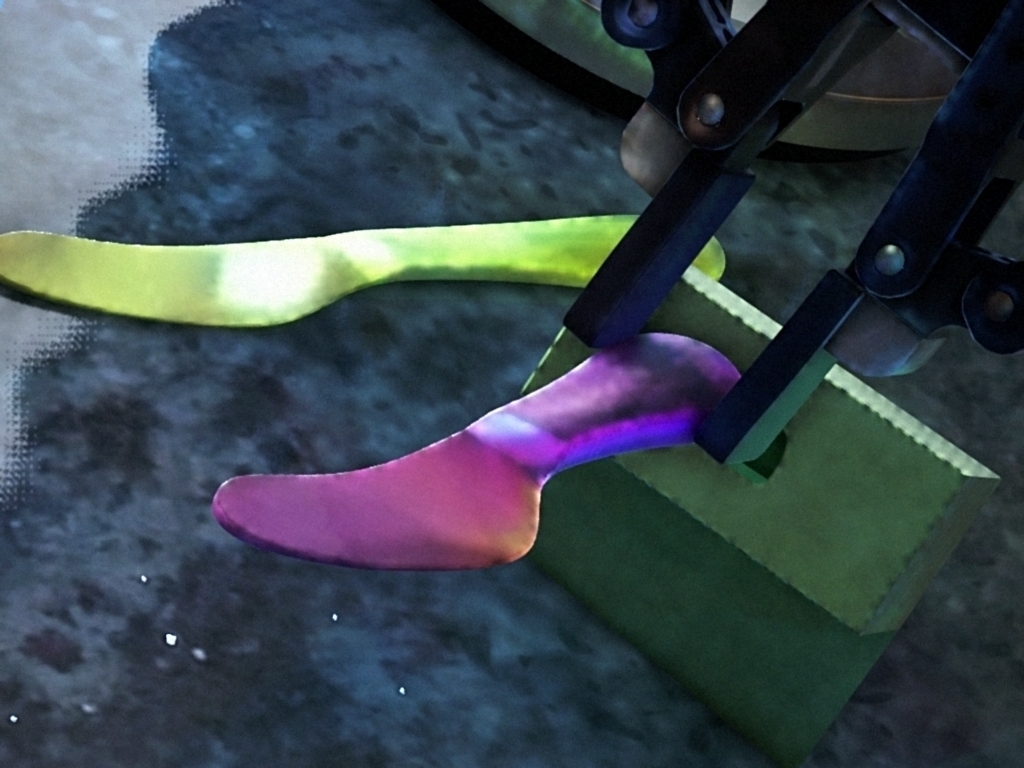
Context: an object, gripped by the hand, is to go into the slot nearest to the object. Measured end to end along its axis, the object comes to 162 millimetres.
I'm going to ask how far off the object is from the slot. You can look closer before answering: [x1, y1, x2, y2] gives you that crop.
[510, 170, 890, 550]
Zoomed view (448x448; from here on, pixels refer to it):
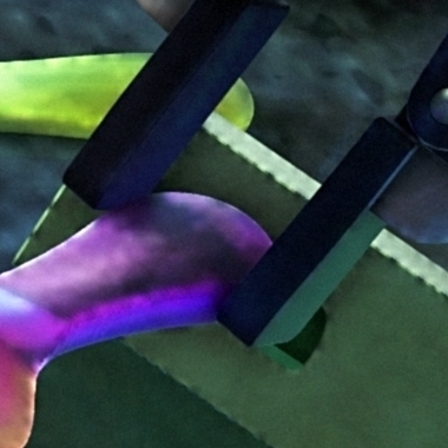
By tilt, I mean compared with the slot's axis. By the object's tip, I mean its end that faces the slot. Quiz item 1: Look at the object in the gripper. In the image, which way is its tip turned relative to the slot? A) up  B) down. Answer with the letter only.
A
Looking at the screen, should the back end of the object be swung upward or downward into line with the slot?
upward
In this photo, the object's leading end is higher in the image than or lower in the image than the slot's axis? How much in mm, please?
7 mm higher
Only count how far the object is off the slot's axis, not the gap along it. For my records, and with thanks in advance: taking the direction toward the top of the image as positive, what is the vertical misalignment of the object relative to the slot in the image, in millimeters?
+7 mm
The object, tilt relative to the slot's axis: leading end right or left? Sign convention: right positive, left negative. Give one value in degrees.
9
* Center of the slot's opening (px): (240, 282)
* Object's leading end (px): (231, 233)
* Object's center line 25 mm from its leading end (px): (168, 259)
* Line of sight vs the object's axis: 22°
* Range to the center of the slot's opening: 63.9 cm
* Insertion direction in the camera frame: [0.26, 0.04, 0.96]
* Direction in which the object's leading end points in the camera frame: [0.40, -0.15, 0.90]
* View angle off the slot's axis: 12°
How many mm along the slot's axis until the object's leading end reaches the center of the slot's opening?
Unclear when looking along the axis: probably 0 to 45 mm. A look from the side would settle it.
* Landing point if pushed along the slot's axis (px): (238, 235)
